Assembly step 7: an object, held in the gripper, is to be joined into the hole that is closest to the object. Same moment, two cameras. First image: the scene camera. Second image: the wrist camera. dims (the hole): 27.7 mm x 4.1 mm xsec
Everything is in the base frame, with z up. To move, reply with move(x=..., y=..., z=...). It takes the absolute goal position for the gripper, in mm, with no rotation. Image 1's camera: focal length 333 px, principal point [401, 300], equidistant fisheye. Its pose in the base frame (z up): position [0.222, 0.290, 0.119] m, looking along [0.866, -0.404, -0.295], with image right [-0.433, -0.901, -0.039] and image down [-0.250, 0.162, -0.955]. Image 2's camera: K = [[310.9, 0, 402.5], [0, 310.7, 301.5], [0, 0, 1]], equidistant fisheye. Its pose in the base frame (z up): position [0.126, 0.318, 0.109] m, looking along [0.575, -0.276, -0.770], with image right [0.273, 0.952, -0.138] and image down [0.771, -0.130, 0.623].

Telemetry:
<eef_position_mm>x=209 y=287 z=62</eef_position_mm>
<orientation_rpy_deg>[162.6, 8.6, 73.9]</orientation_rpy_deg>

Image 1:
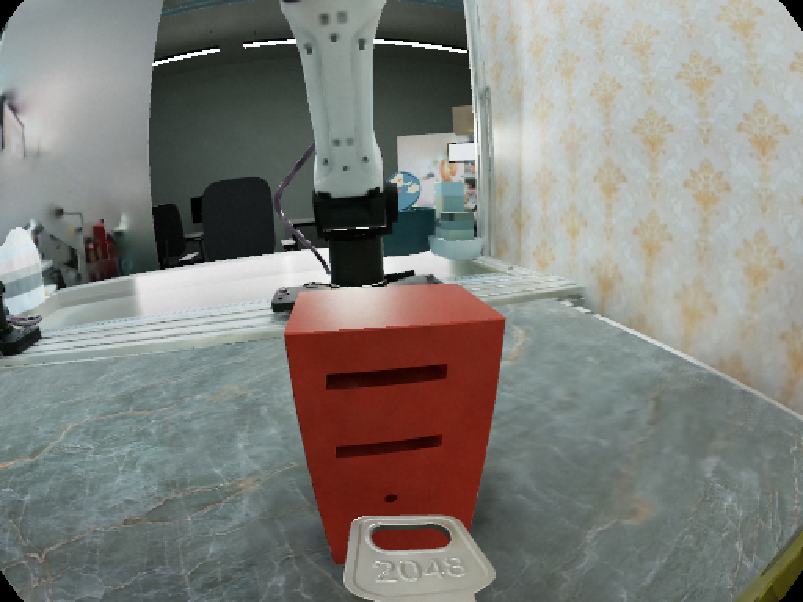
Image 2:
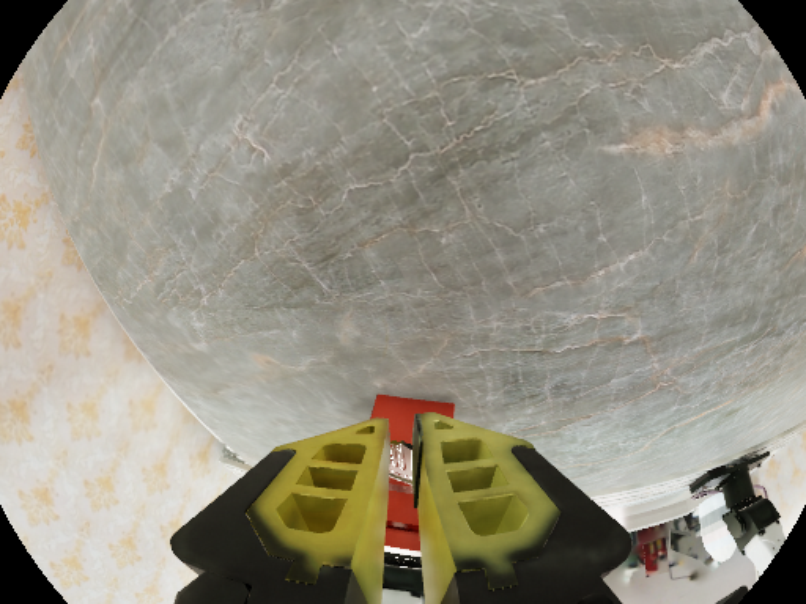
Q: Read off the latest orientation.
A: [162.6, 8.6, 73.9]
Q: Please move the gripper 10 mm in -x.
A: move(x=199, y=287, z=62)
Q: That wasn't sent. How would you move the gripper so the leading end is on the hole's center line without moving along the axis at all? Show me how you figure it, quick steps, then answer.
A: Now at x=209 y=287 z=62
Move by x=0 y=-1 z=-3
x: 209 + 0 = 209
y: 287 - 1 = 286
z: 62 - 3 = 59
=> move(x=209, y=286, z=59)
